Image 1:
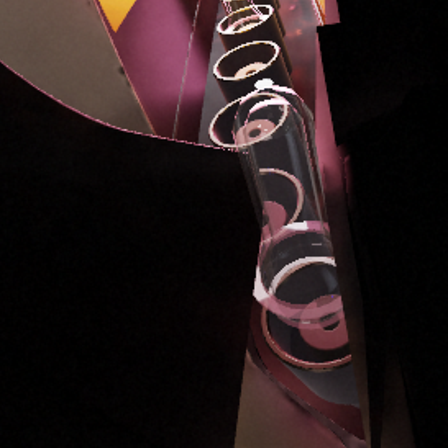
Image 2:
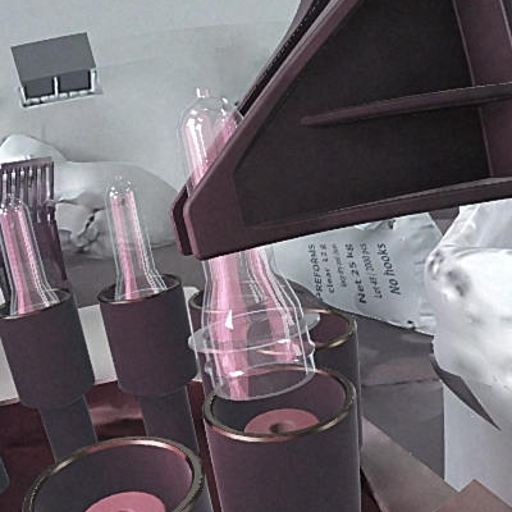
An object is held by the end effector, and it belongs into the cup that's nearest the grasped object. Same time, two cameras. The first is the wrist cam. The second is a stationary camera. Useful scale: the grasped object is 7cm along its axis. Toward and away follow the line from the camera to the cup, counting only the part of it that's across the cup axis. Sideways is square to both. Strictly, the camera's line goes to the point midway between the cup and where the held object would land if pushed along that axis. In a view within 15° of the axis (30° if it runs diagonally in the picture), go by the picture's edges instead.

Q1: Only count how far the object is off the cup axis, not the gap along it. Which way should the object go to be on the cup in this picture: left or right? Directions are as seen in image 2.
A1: right
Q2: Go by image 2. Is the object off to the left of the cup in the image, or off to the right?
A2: It's off to the left.
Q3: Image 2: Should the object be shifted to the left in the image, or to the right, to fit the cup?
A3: It should be shifted to the right.
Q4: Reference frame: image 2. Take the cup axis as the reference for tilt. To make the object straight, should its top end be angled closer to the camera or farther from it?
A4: It should be angled closer to the camera.
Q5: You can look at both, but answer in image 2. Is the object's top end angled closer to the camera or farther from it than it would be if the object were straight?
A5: It's angled farther from the camera.
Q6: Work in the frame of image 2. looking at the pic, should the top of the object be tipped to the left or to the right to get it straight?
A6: right
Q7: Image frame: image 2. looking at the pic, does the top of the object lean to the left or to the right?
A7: left
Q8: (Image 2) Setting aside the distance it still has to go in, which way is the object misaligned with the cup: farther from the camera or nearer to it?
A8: Nearer
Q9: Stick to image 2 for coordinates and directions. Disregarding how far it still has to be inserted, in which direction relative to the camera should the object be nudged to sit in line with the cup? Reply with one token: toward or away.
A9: away
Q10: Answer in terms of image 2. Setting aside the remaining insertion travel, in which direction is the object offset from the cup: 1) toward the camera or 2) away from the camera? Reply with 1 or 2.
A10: 1
